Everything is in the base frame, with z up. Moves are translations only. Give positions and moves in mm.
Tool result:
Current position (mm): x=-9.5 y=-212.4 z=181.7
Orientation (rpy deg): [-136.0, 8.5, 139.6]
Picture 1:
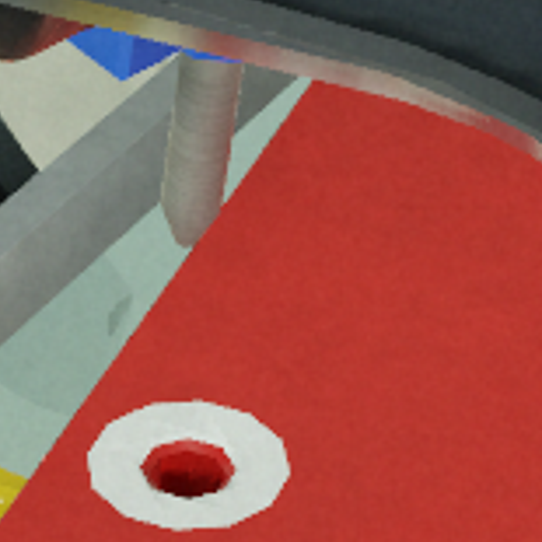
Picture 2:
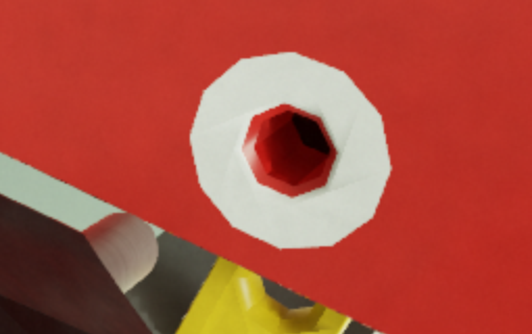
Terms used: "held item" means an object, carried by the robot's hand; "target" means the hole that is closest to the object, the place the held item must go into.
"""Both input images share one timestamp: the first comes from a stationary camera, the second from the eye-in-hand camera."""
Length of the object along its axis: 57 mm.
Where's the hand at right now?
x=-9.5 y=-212.4 z=181.7
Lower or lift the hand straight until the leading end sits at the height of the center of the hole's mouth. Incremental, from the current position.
x=0.0 y=0.0 z=-24.5
